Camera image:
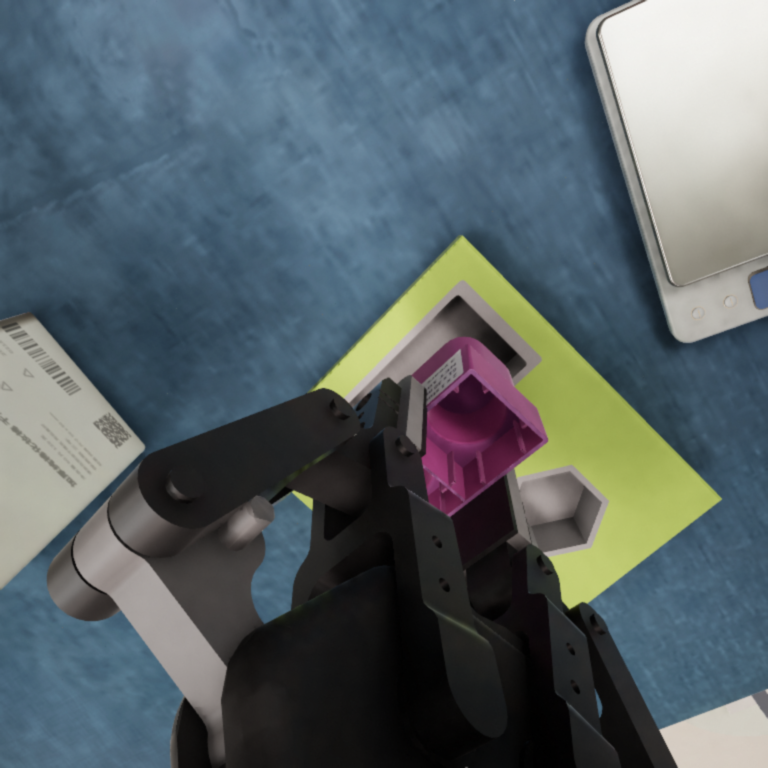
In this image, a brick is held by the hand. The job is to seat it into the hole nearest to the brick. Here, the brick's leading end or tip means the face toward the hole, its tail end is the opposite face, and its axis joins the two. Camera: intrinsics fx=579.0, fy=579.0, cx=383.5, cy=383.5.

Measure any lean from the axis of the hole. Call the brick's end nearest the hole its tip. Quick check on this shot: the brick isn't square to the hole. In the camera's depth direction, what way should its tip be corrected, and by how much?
Away from the camera, 11°
